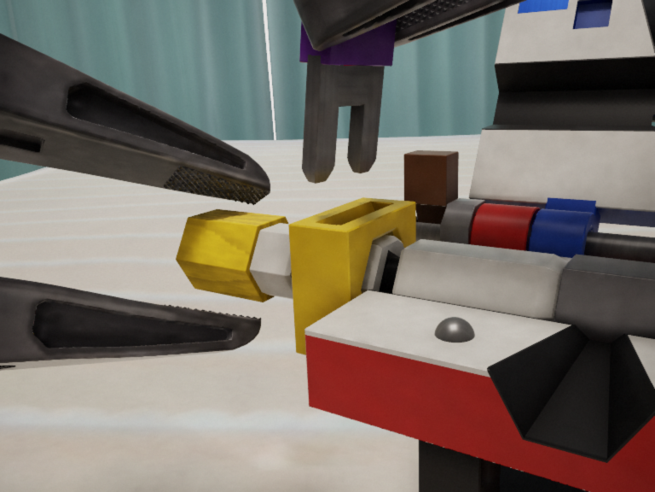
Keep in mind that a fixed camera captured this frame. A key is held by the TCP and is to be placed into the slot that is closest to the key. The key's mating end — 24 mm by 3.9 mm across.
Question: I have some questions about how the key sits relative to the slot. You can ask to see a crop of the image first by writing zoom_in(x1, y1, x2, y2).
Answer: zoom_in(170, 10, 480, 320)
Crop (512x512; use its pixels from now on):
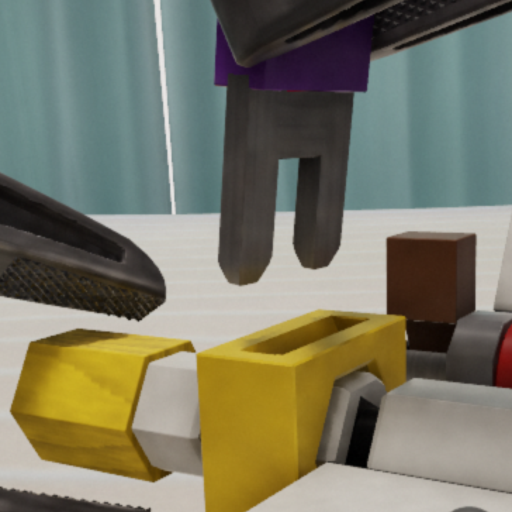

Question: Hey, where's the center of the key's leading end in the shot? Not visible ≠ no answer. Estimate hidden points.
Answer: (281, 274)

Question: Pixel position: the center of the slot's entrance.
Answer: (309, 333)

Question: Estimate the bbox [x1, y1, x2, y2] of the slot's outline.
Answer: [239, 315, 370, 355]

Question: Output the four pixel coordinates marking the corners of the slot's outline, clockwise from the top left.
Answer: (239, 350), (332, 315), (370, 318), (281, 355)

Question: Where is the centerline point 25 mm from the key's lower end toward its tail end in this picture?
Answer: (294, 86)

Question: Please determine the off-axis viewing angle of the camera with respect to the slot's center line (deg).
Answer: 78°

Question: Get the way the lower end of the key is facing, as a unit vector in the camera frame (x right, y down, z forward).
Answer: [-0.06, 0.95, 0.31]

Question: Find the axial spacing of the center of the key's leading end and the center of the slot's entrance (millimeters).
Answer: 7.9 mm

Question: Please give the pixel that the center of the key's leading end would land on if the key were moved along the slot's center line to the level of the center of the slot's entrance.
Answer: (283, 330)

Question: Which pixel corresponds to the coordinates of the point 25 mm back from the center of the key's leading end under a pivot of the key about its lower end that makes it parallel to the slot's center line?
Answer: (274, 85)

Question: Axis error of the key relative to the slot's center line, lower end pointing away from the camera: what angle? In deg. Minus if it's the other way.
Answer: 3

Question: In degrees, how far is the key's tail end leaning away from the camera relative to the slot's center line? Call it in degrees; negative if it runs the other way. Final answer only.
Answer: -3

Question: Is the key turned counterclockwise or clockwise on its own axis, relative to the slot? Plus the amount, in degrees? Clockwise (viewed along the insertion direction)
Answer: clockwise, 4°

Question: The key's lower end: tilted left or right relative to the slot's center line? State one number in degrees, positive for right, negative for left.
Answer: -6

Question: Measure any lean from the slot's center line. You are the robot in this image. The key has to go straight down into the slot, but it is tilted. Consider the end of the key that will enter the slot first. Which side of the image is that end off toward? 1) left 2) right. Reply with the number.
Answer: 1

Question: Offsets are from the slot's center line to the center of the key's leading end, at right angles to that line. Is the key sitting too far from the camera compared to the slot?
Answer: Yes

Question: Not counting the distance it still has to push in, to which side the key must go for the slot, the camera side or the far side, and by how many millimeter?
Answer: To the camera side, 2.3 mm.
